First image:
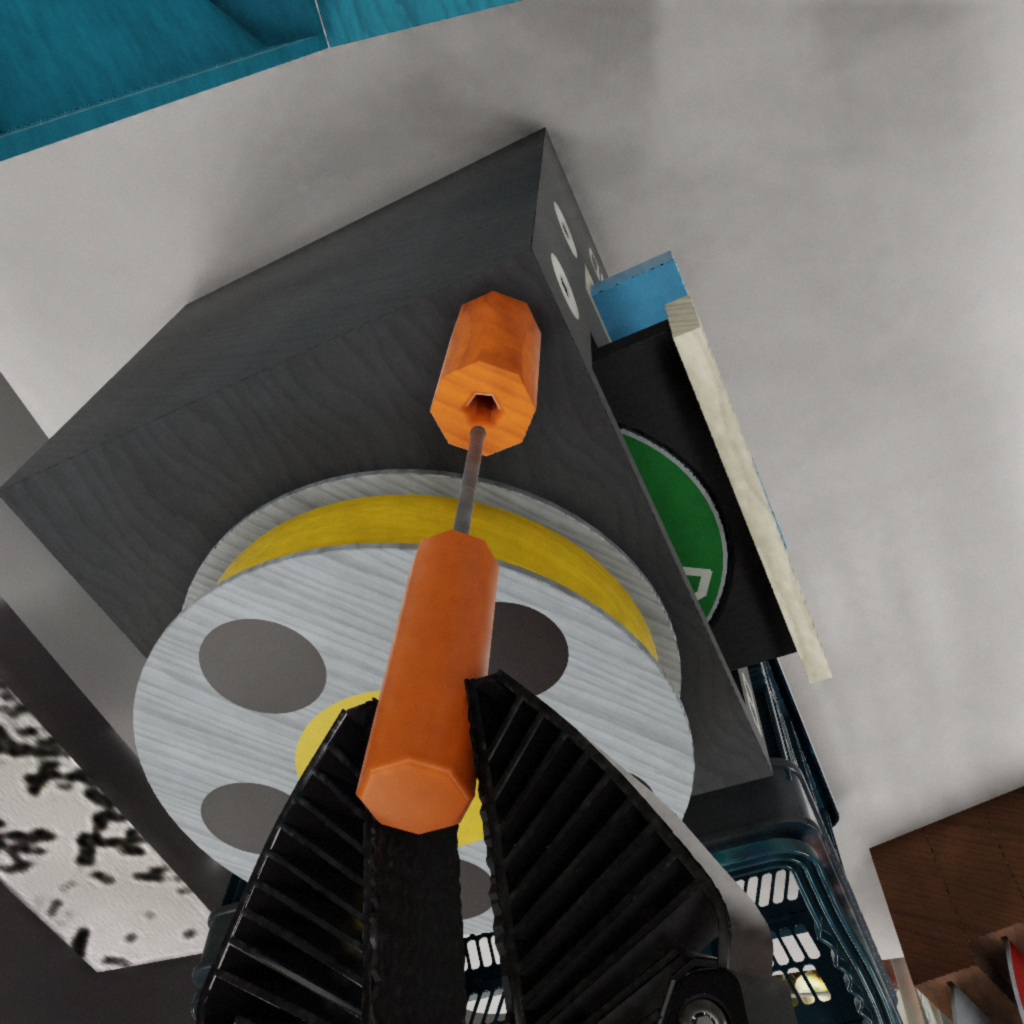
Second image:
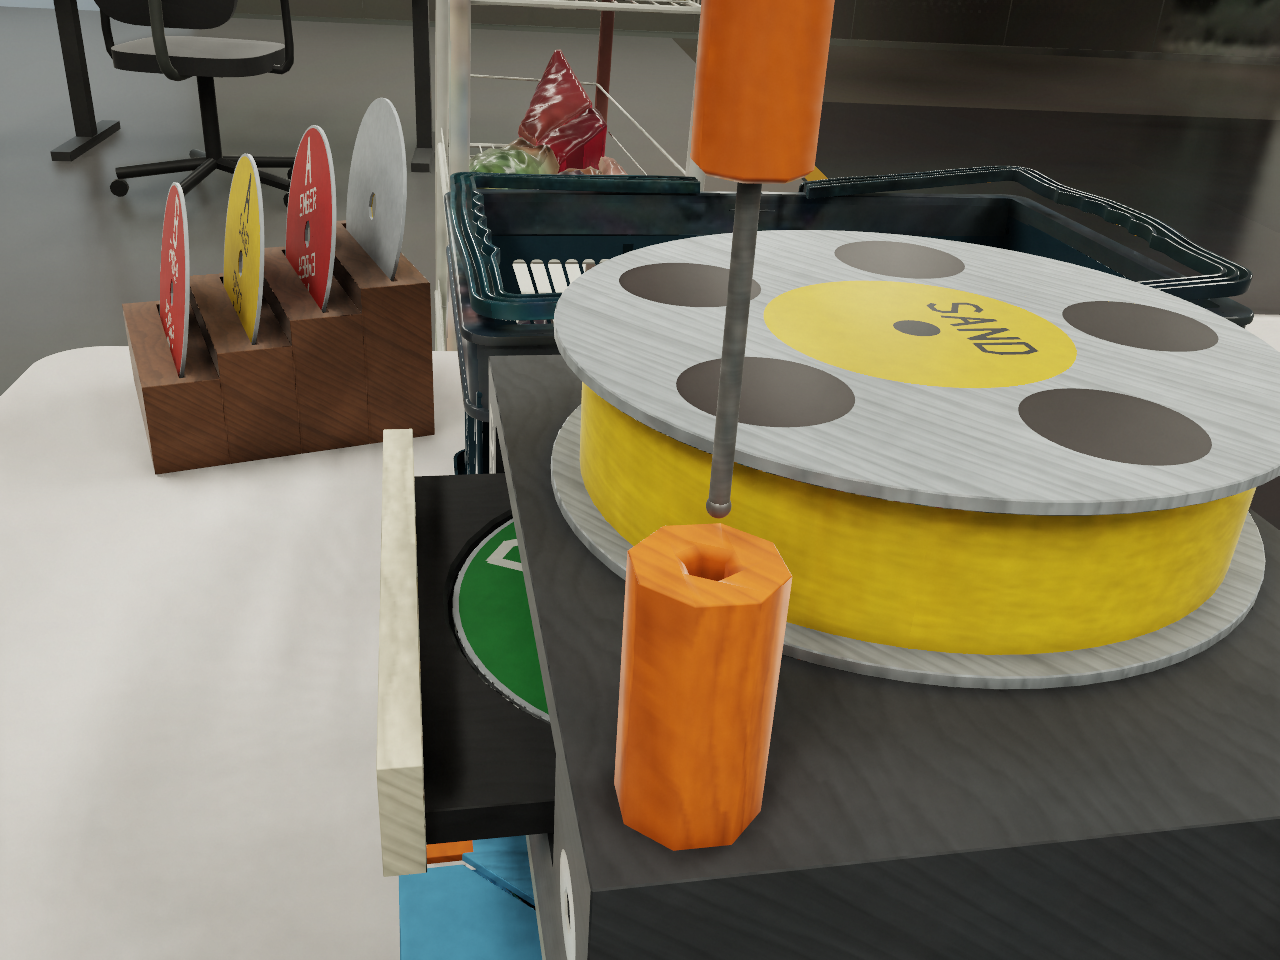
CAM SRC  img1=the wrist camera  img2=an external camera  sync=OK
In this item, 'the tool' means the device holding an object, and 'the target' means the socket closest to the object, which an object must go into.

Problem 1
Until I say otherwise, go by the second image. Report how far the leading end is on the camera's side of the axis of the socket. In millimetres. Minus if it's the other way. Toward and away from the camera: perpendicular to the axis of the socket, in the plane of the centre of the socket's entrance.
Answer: -1

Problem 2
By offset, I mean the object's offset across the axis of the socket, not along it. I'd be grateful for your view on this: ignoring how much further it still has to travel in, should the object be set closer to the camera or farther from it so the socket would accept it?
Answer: closer
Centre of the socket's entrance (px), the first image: (482, 410)
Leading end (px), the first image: (478, 430)
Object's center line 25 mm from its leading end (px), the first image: (468, 491)
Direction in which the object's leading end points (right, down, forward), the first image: [0.05, -0.55, 0.83]
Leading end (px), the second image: (717, 516)
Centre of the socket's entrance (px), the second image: (709, 561)
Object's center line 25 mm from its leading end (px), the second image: (733, 349)
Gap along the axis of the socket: 7 mm
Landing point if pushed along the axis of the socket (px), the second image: (713, 557)
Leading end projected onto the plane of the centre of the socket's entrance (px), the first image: (481, 416)

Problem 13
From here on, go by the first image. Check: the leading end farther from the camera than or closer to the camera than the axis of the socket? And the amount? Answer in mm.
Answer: 2 mm farther

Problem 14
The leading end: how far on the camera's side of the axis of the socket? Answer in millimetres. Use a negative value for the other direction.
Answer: -2
